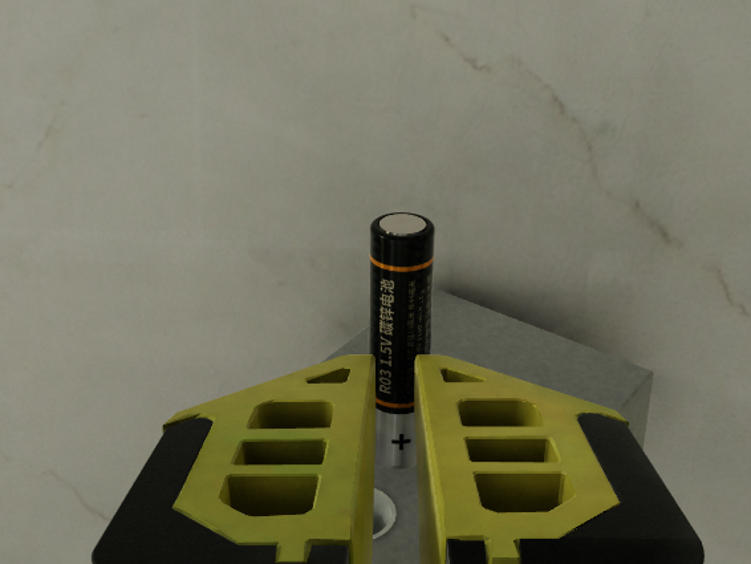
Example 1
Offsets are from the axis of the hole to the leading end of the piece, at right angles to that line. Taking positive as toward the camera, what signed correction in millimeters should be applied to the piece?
-3.3 mm
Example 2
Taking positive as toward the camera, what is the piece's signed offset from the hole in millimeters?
+3.3 mm
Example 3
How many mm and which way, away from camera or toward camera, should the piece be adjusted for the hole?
3.3 mm away from the camera.
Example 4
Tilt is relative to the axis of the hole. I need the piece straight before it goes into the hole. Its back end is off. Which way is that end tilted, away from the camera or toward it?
Away from the camera.
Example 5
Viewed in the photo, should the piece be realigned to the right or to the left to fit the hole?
Left
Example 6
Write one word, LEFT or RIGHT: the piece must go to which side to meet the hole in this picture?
LEFT
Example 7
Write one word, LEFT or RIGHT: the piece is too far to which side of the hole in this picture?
RIGHT
